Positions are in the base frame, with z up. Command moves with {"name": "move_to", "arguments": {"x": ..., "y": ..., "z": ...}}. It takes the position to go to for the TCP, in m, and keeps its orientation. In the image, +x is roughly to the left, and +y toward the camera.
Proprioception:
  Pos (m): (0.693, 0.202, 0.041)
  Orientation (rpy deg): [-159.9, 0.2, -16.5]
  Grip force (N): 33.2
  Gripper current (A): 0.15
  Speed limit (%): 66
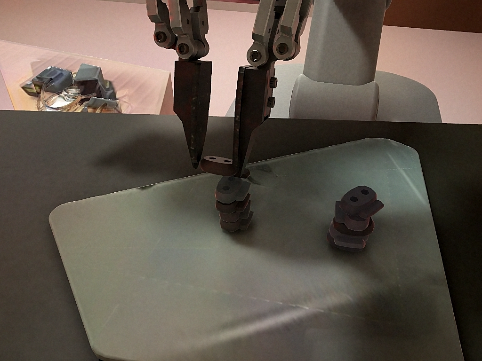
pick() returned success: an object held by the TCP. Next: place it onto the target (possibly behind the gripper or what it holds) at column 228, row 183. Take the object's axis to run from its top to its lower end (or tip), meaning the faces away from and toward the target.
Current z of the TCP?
0.041 m

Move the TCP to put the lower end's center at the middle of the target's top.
{"name": "move_to", "arguments": {"x": 0.687, "y": 0.205, "z": 0.035}}
